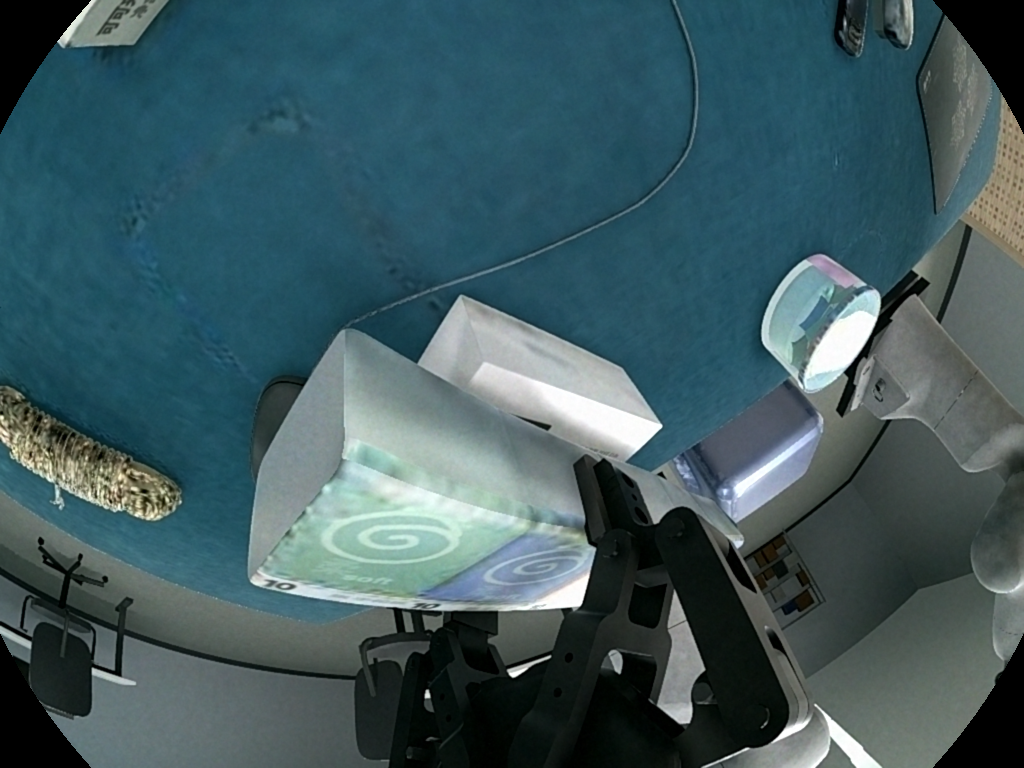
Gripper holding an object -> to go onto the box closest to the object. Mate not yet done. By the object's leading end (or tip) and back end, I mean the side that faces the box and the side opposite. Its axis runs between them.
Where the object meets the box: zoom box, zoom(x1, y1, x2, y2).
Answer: zoom(100, 188, 680, 768)
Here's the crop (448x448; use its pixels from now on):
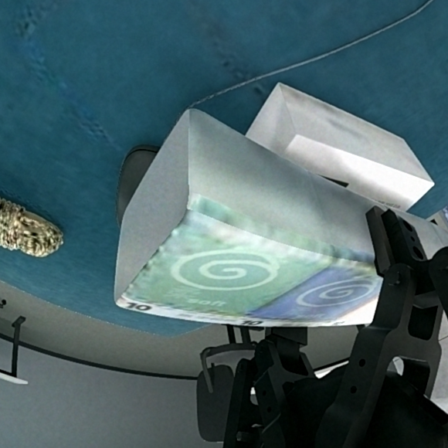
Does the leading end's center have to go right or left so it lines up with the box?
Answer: right
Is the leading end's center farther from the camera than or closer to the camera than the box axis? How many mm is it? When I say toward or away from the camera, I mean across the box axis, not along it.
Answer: farther, 13 mm
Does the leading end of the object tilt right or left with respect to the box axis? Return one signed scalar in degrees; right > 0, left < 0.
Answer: 0
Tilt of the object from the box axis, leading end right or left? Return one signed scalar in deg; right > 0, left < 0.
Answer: 0
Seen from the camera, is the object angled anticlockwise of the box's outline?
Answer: No
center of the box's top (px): [352, 196]
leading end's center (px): [364, 239]
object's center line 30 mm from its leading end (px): [381, 279]
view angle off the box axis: 56°
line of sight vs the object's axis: 64°
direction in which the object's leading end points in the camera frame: [-0.26, -0.66, 0.70]
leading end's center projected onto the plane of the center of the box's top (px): [351, 208]
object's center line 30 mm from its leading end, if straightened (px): [382, 279]
